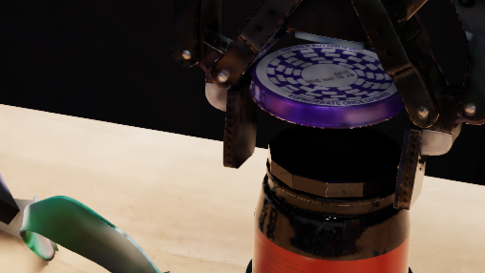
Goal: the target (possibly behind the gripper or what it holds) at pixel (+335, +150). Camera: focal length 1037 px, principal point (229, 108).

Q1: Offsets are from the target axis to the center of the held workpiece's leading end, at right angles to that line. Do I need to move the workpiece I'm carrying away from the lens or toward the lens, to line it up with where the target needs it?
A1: I need to move it away from the lens.

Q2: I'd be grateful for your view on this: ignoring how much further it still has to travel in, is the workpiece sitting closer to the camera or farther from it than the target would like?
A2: closer

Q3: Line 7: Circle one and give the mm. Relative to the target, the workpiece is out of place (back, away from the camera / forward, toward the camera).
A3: Forward, toward the camera, 3.7 mm

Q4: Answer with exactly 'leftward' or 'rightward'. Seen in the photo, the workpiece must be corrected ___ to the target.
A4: rightward

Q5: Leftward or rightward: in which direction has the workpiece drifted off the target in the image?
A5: Leftward
